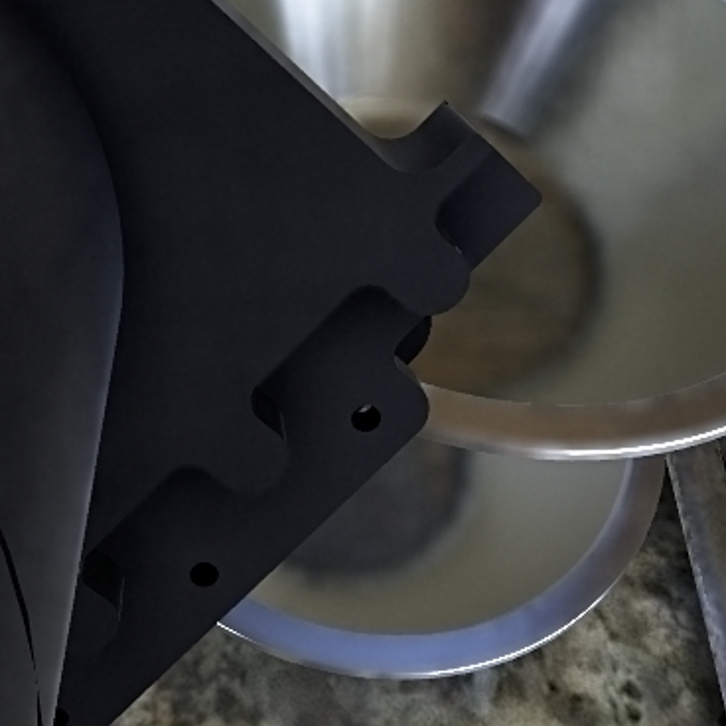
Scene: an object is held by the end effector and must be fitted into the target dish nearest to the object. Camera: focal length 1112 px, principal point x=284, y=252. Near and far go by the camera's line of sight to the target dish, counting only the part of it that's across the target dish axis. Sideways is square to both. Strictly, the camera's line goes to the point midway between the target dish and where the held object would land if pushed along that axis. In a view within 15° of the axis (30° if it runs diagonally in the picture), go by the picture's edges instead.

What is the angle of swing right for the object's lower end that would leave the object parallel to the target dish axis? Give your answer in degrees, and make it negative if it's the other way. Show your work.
Lower end at x=418, y=250
30 mm back along its center line: x=457, y=153
If it were straight, that would be at x=461, y=154
The difference has a component of 4.5 px left
At about 5.44 px/mm, that's 4.5 / 5.44 = 0.8 mm
Its back end leans asin(0.8 / 30) = 2° that way, so its lower end points right
Answer: -2

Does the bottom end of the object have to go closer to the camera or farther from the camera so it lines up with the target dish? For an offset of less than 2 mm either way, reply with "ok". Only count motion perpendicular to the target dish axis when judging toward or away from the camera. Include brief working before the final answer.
Lower end at x=418, y=250, target dish at x=368, y=354
Gap along the axis ≈ 32.2 mm
Pushed straight in, it lands at x=380, y=333
Its miss has a component of 23.3 px farther from the camera
Scale that way ≈ 3.6 px/mm
Offset = 23.3 / 3.6 = 6.5 mm
Answer: closer

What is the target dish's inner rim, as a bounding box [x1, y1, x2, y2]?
[85, 144, 636, 635]

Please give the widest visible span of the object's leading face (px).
365 px

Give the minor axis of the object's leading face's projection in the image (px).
277 px

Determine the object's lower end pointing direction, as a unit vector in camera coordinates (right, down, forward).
[-0.15, 0.60, 0.79]

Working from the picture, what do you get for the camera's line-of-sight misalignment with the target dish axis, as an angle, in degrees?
34°

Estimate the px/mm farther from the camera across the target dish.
3.7

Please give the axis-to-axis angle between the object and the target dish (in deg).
2°
